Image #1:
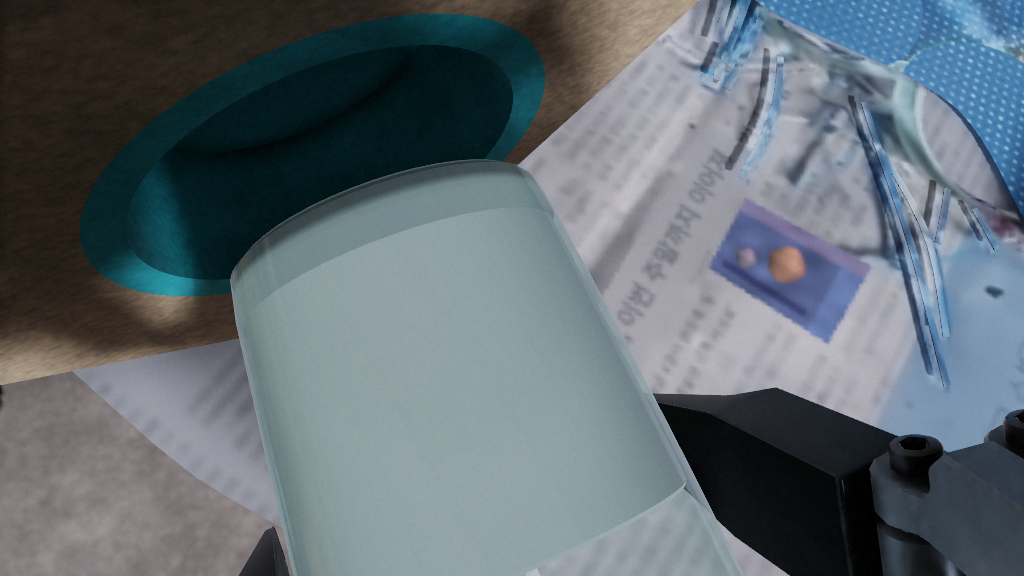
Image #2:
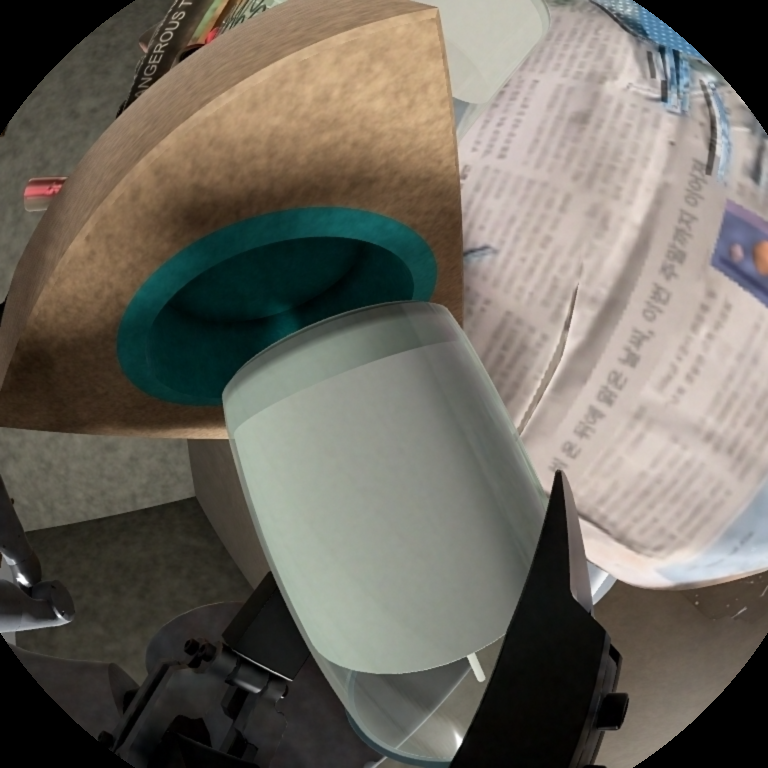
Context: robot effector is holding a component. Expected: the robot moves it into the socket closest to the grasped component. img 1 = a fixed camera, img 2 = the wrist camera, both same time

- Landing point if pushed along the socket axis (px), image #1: (366, 189)
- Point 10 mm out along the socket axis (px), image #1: (360, 232)
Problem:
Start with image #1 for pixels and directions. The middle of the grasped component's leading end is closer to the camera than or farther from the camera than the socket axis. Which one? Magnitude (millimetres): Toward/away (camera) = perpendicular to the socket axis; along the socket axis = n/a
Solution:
9 mm farther
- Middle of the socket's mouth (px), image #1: (335, 178)
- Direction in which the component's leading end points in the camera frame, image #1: [-0.36, -0.91, 0.18]
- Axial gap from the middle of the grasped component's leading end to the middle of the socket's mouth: 8 mm
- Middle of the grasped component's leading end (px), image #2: (337, 358)
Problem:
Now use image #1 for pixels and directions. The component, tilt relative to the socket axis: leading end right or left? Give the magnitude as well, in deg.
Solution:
5° right
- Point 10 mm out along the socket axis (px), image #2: (298, 379)
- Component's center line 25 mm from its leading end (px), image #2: (379, 464)
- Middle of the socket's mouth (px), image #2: (286, 340)
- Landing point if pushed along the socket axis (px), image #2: (325, 327)
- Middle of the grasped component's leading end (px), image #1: (387, 231)
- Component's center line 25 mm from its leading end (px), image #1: (438, 369)
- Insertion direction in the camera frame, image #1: [-0.45, -0.86, 0.23]
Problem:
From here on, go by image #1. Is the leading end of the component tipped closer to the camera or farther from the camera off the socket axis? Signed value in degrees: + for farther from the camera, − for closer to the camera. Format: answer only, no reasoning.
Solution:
-3
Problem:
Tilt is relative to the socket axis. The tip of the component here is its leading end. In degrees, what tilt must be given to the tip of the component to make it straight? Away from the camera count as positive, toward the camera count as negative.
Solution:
+3°
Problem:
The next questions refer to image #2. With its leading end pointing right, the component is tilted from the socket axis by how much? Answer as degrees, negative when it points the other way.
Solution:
-1
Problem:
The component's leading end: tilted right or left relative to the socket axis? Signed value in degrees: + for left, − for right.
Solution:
1
